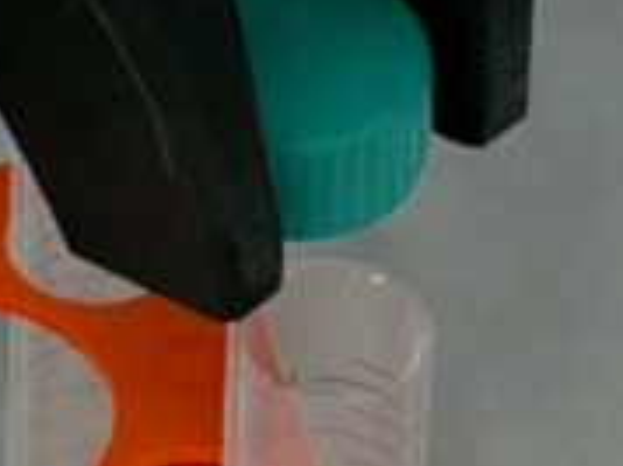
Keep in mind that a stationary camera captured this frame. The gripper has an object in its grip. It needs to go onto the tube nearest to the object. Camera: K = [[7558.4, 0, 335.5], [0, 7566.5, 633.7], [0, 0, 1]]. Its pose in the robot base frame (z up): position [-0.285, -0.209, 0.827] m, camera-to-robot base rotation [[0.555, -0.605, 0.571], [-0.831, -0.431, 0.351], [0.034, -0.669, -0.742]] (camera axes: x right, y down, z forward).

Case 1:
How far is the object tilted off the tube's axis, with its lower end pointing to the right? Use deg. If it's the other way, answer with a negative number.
0

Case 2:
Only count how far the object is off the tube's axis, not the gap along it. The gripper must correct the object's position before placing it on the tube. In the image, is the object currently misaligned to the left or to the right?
To the left

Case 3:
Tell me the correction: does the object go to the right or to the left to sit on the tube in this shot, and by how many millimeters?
To the right, 4 millimeters

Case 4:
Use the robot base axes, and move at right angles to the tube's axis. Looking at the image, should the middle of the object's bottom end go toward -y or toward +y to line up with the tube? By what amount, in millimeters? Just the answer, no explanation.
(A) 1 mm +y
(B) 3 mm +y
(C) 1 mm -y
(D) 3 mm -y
D

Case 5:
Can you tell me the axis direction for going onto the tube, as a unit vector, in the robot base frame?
[0.00, 0.00, -1.00]

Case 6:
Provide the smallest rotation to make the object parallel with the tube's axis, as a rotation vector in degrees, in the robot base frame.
[0, 1, 0]

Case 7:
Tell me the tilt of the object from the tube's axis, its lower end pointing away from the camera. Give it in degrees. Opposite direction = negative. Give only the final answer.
1

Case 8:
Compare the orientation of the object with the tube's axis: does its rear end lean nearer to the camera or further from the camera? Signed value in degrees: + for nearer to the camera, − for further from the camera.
1

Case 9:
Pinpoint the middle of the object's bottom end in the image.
[293, 145]

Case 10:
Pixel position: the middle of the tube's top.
[331, 332]

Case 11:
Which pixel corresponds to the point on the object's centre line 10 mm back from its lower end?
[296, 54]

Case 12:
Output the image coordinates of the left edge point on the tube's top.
[227, 327]

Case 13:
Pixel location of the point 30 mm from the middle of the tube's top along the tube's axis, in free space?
[343, 62]

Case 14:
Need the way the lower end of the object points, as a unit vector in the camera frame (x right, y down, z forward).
[-0.03, 0.66, 0.76]

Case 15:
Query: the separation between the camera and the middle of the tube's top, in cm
61.1 cm

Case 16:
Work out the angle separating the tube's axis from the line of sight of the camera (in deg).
44

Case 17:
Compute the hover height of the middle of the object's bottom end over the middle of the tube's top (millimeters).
21

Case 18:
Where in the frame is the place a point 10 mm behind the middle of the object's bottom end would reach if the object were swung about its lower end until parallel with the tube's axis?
[297, 53]

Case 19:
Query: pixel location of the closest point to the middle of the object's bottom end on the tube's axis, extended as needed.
[339, 145]

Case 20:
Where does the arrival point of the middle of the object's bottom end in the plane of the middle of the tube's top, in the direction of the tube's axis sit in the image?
[285, 332]
